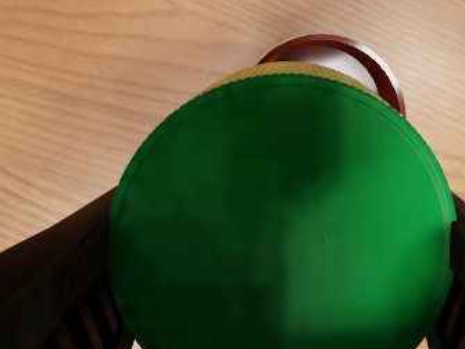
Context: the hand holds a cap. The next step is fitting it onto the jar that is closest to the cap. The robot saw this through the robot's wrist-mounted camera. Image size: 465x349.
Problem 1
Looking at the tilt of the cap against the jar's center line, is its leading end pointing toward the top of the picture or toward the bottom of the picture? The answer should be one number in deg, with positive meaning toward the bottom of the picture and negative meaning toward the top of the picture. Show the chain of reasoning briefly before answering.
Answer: Leading end at x=288, y=191
20 mm back along its center line: x=286, y=236
If it were straight, that would be at x=287, y=228
The difference has a component of 8.4 px toward the bottom of the picture
At about 5.04 px/mm, that's 8.4 / 5.04 = 1.7 mm
Its rear end leans asin(1.7 / 20) = 5° that way, so its leading end points toward the top of the picture
Final answer: -5
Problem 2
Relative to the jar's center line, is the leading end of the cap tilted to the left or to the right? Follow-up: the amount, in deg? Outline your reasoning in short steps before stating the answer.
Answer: Leading end at x=288, y=191
20 mm back along its center line: x=286, y=236
If it were straight, that would be at x=287, y=228
The difference has a component of 0.7 px to the left
At about 5.03 px/mm, that's 0.7 / 5.03 = 0.1 mm
Its rear end leans asin(0.1 / 20) = 0° that way
Final answer: 0 degrees
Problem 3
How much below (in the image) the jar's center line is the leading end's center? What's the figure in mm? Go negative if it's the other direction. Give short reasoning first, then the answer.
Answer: Leading end at x=288, y=191, jar at x=322, y=119
Gap along the axis ≈ 27.8 mm
Pushed straight on, it lands at x=289, y=162
Its miss has a component of 42.4 px toward the bottom of the picture
Scale that way ≈ 2.94 px/mm
Offset = 42.4 / 2.94 = 14.4 mm
Final answer: 14.4
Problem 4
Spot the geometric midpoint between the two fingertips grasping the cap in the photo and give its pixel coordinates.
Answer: x=289, y=180
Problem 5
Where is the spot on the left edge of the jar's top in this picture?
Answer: x=235, y=120
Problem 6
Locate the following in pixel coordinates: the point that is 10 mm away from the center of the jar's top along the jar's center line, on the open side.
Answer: x=325, y=124
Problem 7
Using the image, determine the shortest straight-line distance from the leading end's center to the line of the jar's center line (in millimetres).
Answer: 18.3 mm
